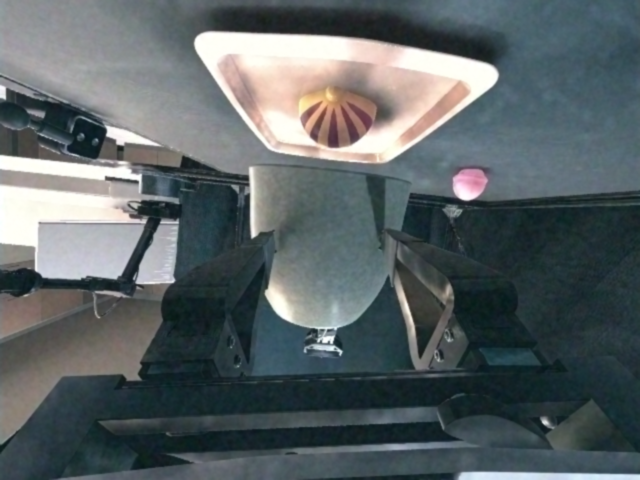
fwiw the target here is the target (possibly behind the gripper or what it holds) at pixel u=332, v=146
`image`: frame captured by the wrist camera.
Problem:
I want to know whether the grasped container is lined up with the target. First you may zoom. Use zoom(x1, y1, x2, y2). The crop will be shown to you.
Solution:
zoom(230, 90, 460, 320)
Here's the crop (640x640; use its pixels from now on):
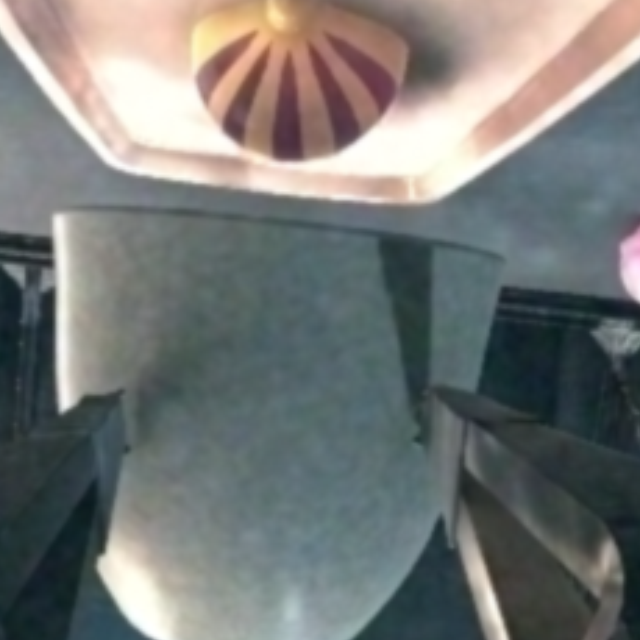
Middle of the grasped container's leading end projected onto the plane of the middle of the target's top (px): (286, 164)
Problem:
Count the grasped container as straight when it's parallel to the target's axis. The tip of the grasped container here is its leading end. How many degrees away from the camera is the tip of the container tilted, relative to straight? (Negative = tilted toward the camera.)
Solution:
-4°
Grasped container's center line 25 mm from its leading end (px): (269, 326)
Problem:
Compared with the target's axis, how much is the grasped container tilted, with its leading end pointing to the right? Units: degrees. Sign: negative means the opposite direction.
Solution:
0
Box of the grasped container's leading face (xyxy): [53, 203, 506, 262]
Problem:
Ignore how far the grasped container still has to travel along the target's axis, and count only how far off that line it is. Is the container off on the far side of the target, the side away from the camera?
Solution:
Yes
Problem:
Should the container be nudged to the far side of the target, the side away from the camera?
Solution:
No
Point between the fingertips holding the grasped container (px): (269, 399)
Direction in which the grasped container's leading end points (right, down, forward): [0.10, -0.98, -0.18]
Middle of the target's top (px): (285, 156)
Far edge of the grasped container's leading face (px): (276, 251)
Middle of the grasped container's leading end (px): (278, 238)
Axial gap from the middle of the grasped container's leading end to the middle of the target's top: 20.5 mm
